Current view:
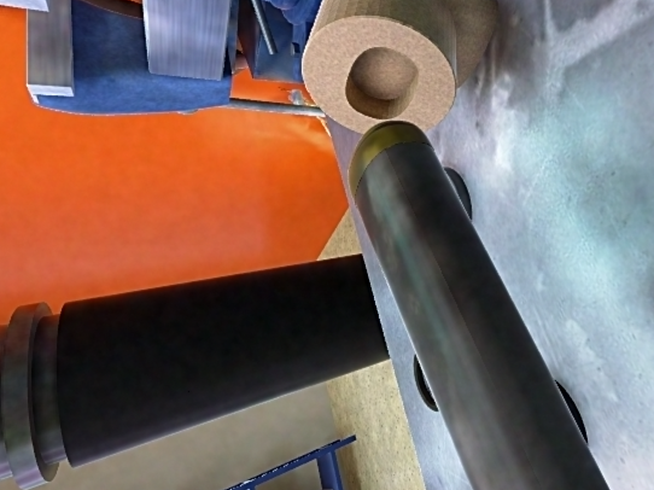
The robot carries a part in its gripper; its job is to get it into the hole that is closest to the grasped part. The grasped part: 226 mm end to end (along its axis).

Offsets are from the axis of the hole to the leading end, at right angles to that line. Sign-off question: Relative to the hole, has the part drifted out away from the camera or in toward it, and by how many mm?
In toward the camera, 4.9 mm

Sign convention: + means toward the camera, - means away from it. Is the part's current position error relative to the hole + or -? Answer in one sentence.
The error is +.

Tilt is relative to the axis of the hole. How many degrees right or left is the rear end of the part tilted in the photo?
24° right.

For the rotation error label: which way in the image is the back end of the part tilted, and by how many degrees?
Right, 24°

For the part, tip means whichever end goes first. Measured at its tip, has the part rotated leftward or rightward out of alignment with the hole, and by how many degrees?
Leftward, 24°

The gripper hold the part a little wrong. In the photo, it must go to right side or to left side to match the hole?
Left side
